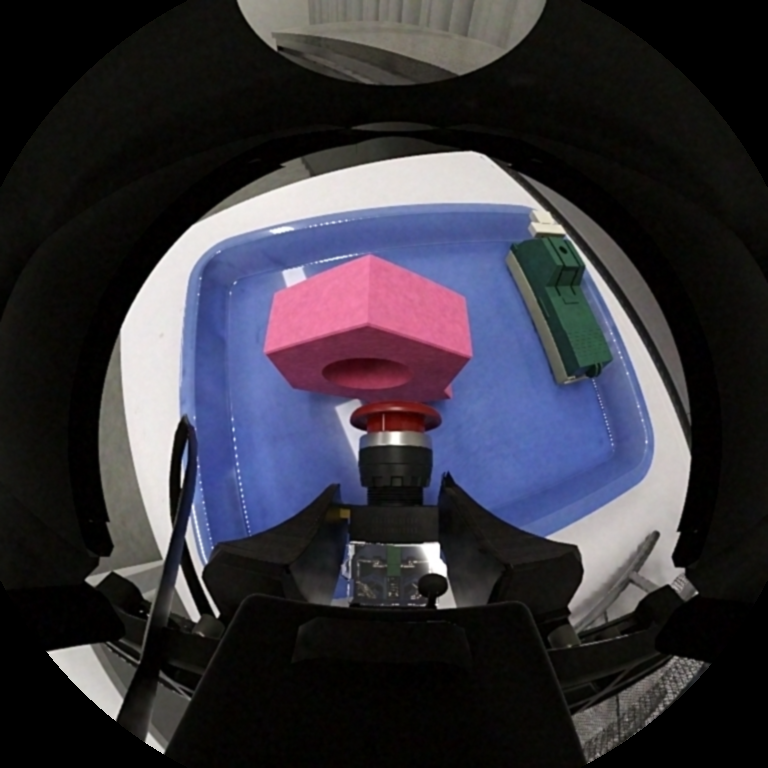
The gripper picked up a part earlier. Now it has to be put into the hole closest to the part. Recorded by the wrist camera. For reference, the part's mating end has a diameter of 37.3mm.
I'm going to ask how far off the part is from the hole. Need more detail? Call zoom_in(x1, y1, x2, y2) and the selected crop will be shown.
zoom_in(240, 230, 650, 640)
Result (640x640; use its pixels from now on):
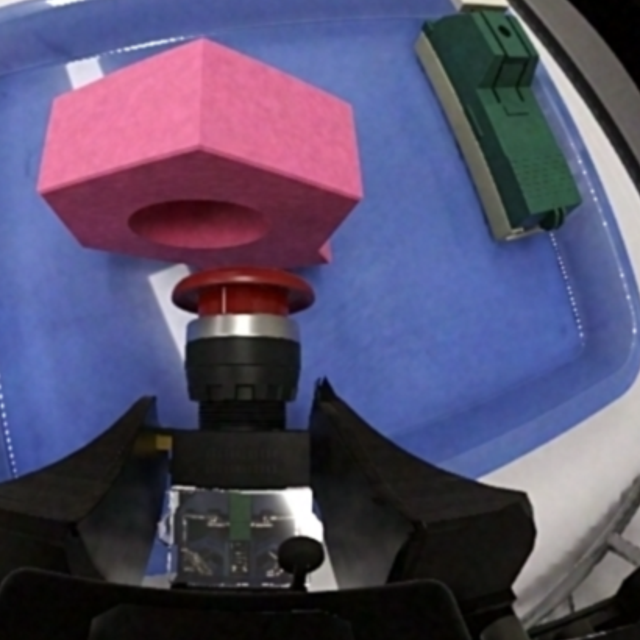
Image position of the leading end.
x=243, y=280
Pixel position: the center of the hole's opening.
x=199, y=227
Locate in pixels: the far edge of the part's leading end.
x=240, y=296
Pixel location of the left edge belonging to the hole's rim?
x=128, y=226
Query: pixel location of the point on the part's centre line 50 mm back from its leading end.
x=241, y=475
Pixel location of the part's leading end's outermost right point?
x=301, y=281
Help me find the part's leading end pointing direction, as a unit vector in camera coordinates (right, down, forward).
[0.02, -0.92, 0.39]
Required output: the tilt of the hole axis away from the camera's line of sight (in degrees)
71°
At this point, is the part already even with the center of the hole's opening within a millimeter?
No
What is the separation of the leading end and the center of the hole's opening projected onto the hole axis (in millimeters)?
15.8 mm
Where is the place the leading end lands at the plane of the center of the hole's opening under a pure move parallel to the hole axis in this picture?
x=242, y=224
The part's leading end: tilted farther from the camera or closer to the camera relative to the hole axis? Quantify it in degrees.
Farther, 5°
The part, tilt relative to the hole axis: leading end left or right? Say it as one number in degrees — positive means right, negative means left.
1
